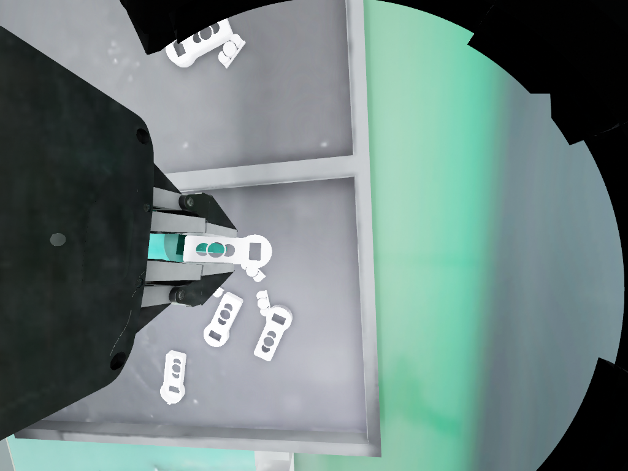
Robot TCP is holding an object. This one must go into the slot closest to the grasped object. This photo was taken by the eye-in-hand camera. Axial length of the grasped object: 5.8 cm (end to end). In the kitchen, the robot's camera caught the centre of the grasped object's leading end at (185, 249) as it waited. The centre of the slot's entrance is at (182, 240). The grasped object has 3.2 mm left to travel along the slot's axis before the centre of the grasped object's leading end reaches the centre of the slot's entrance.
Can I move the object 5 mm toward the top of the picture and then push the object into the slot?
No. Swing the object's tail end 22.5° toward the viewer, pivoting on its leading end. Then make that move, and push it straight in.

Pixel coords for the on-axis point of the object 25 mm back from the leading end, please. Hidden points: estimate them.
(224, 250)

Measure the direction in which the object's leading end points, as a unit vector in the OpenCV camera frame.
[-0.96, -0.06, -0.26]

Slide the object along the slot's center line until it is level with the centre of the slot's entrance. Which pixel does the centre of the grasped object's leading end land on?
(181, 248)

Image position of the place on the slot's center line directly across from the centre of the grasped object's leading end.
(186, 241)
